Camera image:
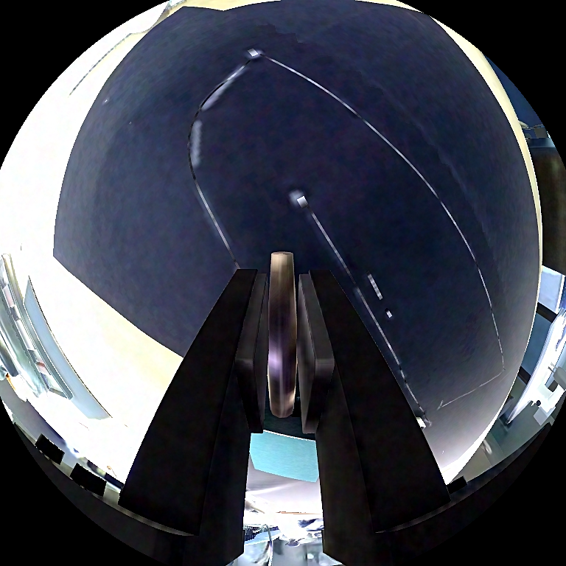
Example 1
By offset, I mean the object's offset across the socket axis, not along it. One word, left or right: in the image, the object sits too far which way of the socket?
left
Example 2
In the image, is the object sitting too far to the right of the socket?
No
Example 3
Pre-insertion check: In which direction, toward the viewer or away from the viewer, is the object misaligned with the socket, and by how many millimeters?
Toward the viewer, 2.9 mm
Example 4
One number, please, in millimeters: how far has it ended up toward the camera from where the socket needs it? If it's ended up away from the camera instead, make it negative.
+2.9 mm
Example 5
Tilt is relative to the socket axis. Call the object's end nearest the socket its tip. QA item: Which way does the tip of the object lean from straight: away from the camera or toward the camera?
The tip leans 2° toward the camera.
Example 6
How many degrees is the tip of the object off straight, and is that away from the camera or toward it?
2°, toward the camera
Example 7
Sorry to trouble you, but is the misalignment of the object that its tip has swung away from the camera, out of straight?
No
